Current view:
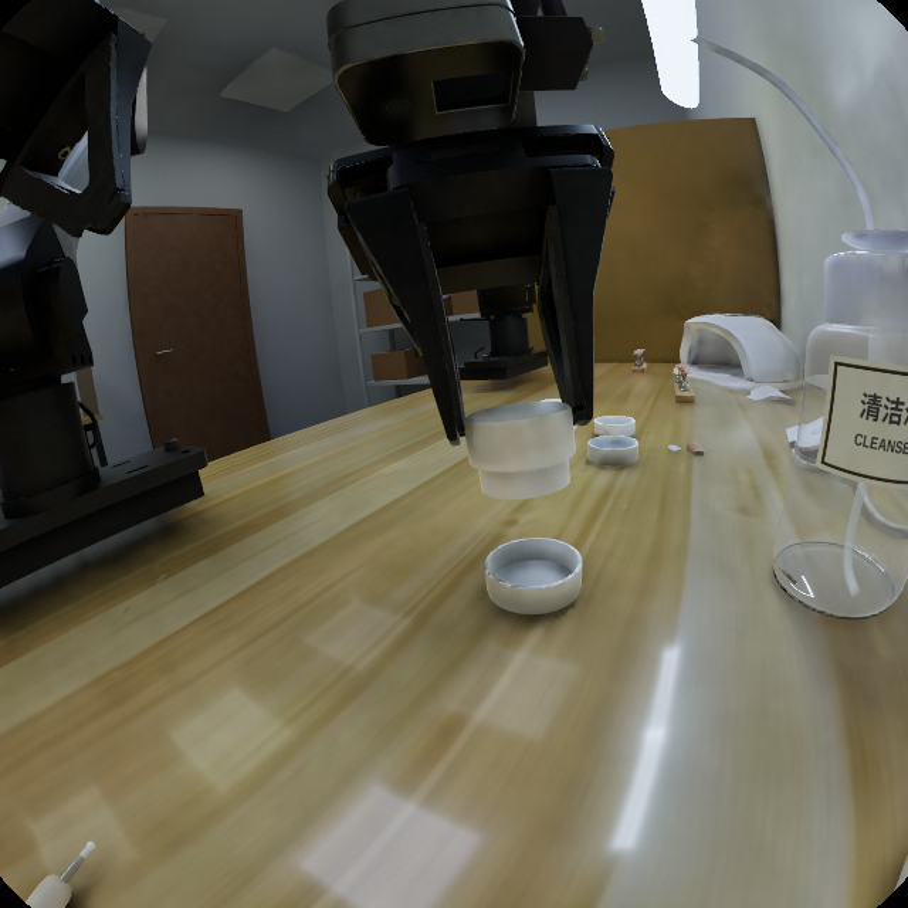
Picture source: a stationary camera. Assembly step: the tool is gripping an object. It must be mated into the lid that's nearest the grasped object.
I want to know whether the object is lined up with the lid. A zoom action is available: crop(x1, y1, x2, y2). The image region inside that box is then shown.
crop(390, 360, 650, 620)
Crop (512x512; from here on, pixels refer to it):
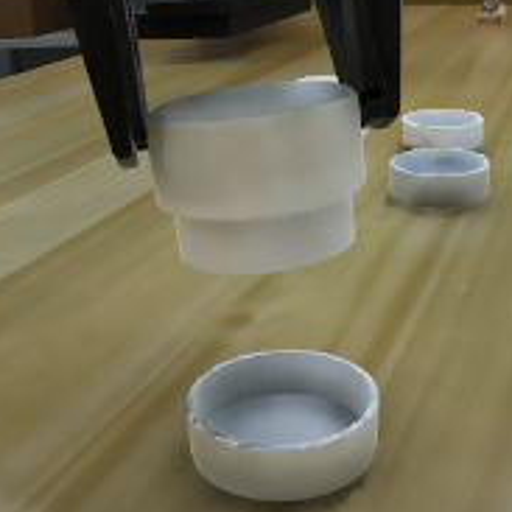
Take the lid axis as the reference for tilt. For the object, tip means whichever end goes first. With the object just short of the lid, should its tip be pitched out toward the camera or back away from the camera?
Back away from the camera
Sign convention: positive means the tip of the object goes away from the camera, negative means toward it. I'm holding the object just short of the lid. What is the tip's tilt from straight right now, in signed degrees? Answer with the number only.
-3
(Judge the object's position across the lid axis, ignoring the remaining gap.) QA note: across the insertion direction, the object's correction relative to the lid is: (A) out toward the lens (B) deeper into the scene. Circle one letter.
A
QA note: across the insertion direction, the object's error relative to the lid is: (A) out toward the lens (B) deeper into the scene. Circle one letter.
B
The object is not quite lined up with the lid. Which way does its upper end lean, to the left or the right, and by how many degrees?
To the left, 3°
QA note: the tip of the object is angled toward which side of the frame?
Right
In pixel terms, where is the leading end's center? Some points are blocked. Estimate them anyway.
[267, 243]
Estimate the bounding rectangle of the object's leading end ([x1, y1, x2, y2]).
[180, 217, 354, 274]
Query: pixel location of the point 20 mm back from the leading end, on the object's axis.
[252, 123]
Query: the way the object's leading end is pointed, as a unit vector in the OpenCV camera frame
[0.15, 0.96, 0.22]
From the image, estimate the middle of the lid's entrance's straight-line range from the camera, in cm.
14.9 cm
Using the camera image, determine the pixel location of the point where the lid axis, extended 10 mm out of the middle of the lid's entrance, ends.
[281, 344]
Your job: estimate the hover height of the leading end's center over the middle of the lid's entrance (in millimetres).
28 mm
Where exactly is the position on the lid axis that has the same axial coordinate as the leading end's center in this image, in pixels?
[277, 247]
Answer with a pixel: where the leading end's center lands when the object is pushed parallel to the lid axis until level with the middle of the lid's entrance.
[273, 388]
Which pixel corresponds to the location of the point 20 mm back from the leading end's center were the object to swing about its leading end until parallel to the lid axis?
[260, 123]
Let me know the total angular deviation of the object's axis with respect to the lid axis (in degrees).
5°
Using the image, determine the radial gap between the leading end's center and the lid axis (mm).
3 mm
